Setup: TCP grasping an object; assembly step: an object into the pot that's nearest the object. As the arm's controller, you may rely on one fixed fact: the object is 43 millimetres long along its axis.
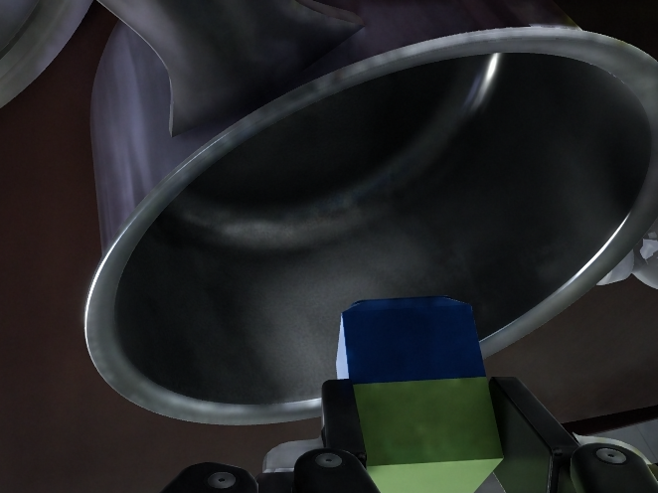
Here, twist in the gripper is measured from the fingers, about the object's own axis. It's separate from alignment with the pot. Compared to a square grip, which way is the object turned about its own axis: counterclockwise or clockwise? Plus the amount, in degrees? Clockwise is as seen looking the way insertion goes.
Counterclockwise, 1°

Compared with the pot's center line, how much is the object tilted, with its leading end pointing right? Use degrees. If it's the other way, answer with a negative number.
13

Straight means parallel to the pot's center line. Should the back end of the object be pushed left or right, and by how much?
Right, 13°

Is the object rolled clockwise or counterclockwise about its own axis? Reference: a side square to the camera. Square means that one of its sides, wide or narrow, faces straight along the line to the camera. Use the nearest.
Clockwise

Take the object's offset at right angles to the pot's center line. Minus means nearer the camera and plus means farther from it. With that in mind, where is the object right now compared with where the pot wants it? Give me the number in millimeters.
+11.1 mm
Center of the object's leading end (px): (396, 320)
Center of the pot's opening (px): (388, 281)
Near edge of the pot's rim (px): (312, 105)
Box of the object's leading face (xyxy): [342, 292, 457, 345]
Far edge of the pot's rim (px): (426, 371)
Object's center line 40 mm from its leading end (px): (418, 468)
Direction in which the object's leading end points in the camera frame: [-0.05, -0.86, 0.50]
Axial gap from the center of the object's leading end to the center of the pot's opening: 5.9 mm
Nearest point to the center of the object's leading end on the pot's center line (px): (396, 300)
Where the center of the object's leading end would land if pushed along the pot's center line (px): (388, 302)
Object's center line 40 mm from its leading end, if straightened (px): (457, 460)
